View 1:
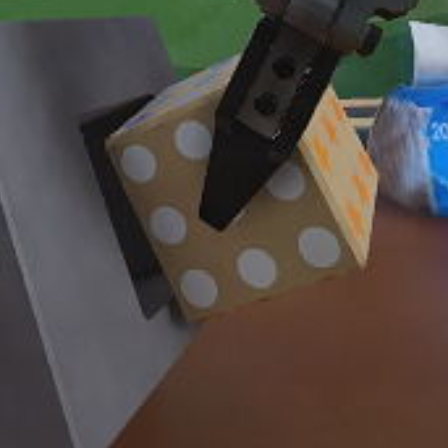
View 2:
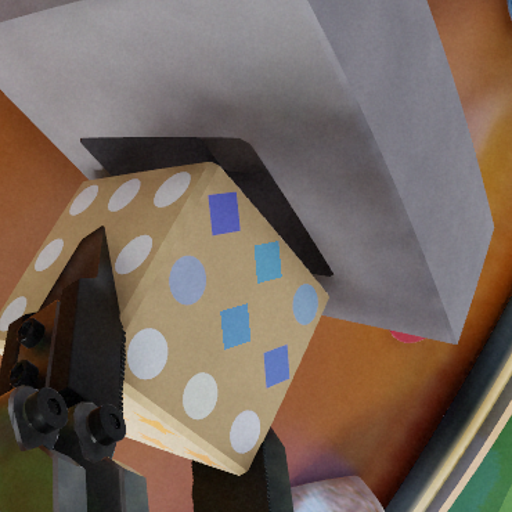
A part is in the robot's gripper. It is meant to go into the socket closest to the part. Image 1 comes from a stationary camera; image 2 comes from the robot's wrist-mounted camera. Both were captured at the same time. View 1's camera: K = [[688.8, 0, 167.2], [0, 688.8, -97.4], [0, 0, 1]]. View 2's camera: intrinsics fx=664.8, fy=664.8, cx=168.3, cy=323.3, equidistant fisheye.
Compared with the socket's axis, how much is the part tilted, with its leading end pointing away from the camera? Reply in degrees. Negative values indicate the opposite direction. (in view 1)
3
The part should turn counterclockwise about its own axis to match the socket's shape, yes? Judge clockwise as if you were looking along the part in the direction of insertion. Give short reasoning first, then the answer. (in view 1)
Across its leading end, its midline runs from [135, 113] to [214, 274]
Matched to the socket, that would run from [142, 109] to [209, 281]
So it's rolled about 10° counterclockwise
So: No
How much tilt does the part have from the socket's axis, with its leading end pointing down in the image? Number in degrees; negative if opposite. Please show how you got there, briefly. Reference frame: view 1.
Leading end at [174, 192]
50 mm back along its center line: [320, 133]
If it were straight, that would be at [323, 135]
The difference has a component of 3.1 px up in the image
At about 3.78 px/mm, that's 3.1 / 3.78 = 0.8 mm
Its tail end leans asin(0.8 / 50) = 1° that way, so its leading end points down in the image
So: 1
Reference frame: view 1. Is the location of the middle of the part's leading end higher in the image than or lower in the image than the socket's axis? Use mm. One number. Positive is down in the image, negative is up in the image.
3.1
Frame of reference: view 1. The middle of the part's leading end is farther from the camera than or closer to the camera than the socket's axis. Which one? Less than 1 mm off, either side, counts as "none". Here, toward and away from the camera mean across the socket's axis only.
Farther
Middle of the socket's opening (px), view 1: [150, 190]
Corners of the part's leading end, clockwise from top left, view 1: [98, 144], [165, 88], [236, 231], [186, 329]
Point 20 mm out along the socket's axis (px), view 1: [208, 167]
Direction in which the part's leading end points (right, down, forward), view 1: [-0.82, 0.47, 0.32]
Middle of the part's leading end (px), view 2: [205, 233]
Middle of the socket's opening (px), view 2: [207, 206]
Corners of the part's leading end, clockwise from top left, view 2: [83, 177], [217, 155], [334, 294], [197, 286]
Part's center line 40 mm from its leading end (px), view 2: [134, 363]
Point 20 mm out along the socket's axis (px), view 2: [172, 272]
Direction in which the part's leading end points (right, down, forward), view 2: [0.45, -0.84, 0.30]
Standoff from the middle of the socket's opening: 3.2 mm
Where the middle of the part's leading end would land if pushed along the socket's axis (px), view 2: [210, 223]
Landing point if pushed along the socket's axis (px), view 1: [165, 196]
